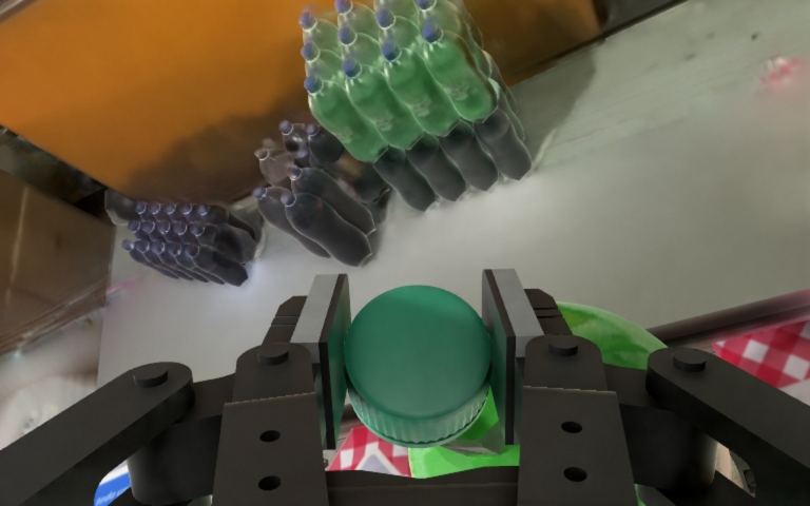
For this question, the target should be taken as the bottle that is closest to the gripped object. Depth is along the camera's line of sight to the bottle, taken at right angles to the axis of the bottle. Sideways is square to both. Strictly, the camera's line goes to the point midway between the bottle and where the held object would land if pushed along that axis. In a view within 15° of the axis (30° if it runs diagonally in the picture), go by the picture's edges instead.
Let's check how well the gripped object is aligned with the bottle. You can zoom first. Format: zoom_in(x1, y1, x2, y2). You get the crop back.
zoom_in(300, 256, 550, 506)
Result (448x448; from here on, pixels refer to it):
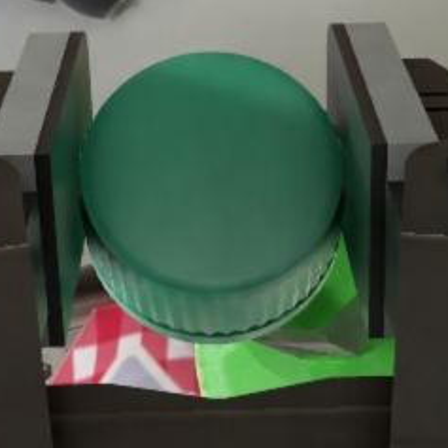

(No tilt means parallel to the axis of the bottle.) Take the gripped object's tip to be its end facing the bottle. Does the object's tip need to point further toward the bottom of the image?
No

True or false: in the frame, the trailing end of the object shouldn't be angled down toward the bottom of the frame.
False

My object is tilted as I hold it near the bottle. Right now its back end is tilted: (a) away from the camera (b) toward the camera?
b

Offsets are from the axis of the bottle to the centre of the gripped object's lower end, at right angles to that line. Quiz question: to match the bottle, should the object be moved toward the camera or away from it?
Toward it

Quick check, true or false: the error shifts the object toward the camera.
False
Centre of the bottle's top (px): [292, 245]
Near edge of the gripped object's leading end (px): [318, 292]
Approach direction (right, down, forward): [0.44, 0.38, 0.82]
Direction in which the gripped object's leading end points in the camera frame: [0.03, 0.53, 0.85]
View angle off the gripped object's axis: 22 degrees
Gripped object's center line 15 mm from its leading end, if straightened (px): [157, 187]
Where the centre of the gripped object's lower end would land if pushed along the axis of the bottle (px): [251, 239]
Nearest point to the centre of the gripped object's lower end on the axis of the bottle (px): [255, 223]
